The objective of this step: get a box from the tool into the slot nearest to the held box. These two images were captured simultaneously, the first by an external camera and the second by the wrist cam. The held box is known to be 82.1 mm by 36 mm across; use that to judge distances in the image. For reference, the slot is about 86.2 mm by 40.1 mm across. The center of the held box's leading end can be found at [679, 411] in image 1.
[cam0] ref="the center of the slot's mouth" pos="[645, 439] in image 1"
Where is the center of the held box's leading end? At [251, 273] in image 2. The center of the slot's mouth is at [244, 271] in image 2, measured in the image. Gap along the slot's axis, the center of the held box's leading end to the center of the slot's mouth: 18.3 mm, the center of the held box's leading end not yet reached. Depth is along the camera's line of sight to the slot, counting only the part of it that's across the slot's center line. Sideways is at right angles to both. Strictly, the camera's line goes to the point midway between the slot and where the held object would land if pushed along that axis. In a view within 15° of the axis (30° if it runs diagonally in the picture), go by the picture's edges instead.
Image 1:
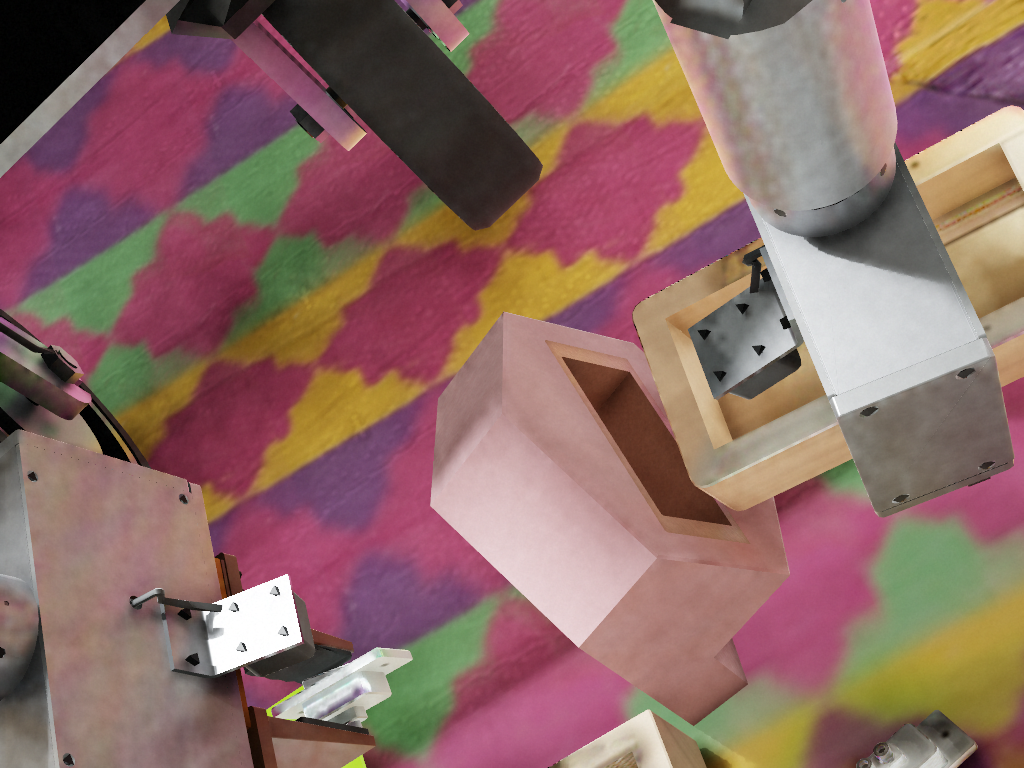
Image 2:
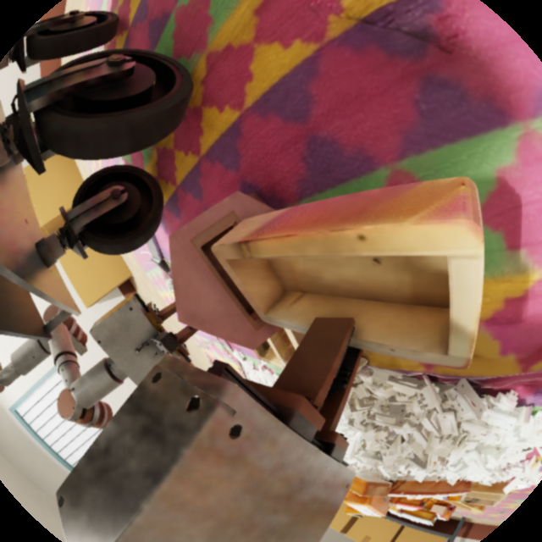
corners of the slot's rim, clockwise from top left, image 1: [560, 356], [629, 371], [732, 525], [662, 515]
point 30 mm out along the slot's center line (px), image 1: [690, 384]
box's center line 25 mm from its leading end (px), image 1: [736, 382]
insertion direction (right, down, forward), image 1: [-0.55, 0.71, 0.43]
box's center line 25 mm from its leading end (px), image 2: [271, 274]
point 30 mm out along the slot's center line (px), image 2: [251, 272]
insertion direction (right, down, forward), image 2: [-0.27, -0.03, 0.96]
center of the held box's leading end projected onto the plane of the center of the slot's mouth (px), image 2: [247, 272]
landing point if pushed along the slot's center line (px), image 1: [651, 444]
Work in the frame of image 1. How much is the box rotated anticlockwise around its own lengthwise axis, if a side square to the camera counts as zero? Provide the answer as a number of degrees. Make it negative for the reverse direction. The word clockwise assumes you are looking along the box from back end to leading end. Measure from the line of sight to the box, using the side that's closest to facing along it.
-25.7
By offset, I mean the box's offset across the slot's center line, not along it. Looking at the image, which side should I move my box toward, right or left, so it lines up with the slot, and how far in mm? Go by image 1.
Left, 3.1 mm
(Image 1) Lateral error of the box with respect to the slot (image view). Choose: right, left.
Right
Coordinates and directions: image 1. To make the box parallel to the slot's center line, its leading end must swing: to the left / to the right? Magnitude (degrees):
22.4 degrees right
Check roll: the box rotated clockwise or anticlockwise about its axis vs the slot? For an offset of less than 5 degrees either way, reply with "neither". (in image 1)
neither
